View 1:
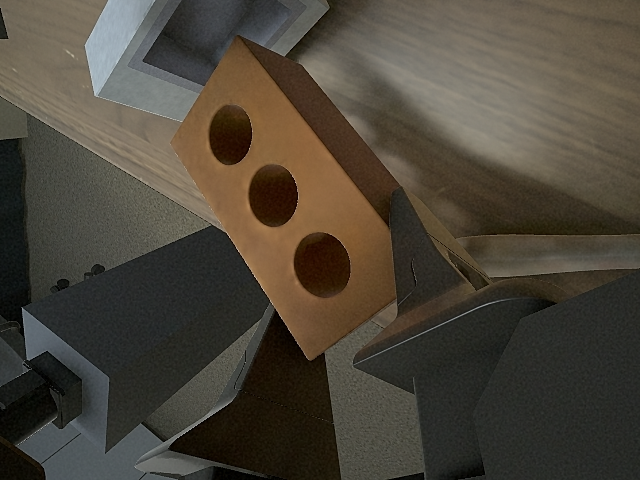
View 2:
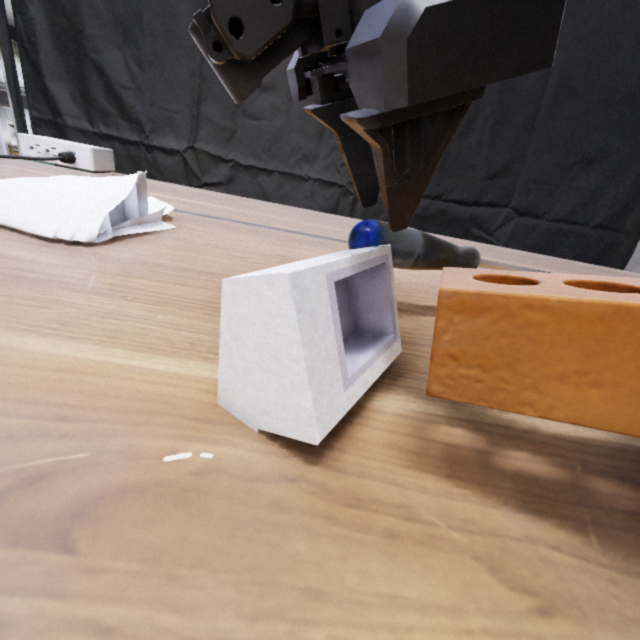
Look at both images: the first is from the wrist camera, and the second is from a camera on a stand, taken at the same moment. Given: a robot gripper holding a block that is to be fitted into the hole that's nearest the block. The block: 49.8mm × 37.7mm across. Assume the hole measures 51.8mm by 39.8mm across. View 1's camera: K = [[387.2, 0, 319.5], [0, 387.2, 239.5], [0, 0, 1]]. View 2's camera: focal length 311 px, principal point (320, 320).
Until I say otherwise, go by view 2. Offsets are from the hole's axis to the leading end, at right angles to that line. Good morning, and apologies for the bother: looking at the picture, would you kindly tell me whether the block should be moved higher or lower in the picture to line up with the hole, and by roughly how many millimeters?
Higher, by 3.9 mm
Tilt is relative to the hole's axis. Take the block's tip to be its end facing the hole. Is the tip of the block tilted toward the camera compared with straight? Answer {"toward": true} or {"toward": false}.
{"toward": true}
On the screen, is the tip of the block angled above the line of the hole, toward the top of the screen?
Yes
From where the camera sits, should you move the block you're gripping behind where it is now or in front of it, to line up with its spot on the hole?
Behind
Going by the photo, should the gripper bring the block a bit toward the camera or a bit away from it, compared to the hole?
A bit away from the camera, 3.2 mm.
